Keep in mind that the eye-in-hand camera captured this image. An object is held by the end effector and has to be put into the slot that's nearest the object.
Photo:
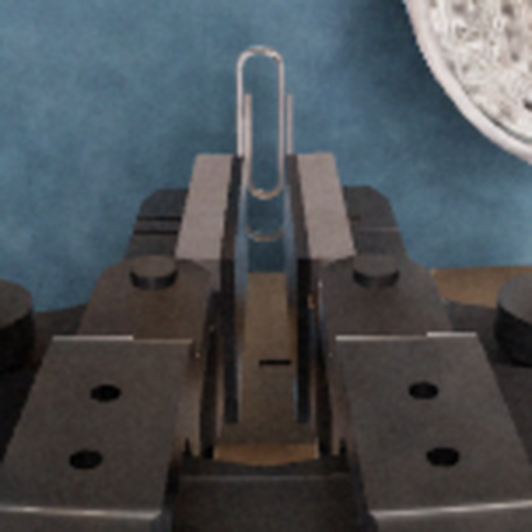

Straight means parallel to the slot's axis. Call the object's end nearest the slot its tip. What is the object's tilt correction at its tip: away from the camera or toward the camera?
The tip needs 5° away from the camera.
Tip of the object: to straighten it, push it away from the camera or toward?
Away
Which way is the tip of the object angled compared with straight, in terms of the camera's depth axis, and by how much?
Toward the camera, 5°
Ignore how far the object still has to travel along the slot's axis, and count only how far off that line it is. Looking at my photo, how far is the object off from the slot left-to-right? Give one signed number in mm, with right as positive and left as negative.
-2.5 mm
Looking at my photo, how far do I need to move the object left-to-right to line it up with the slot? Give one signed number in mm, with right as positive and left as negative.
+2.5 mm
